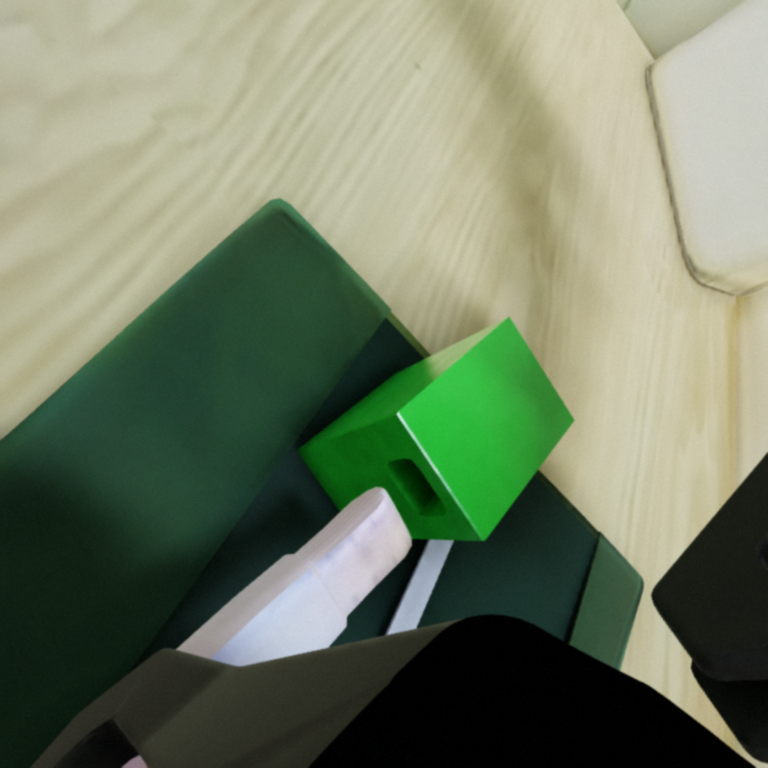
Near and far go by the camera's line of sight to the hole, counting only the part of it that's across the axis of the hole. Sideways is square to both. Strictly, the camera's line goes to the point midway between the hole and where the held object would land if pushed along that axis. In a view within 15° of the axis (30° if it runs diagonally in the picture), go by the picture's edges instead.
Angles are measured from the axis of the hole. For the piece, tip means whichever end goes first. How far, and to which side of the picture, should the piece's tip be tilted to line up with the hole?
2° to the left
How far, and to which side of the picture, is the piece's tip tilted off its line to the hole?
2° to the right
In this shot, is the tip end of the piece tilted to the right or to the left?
It's tilted to the right.
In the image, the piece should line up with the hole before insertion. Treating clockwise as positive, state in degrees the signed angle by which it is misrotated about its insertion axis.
+10°
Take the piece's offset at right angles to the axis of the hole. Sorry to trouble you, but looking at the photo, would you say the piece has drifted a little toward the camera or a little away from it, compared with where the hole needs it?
toward
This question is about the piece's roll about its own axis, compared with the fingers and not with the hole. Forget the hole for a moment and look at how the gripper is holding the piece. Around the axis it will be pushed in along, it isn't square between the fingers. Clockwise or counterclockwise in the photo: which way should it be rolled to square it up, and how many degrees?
counterclockwise, 4 degrees
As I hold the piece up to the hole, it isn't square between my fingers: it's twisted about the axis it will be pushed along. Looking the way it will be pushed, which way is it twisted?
Clockwise
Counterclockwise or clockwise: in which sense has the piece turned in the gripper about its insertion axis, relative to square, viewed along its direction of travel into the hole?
Clockwise
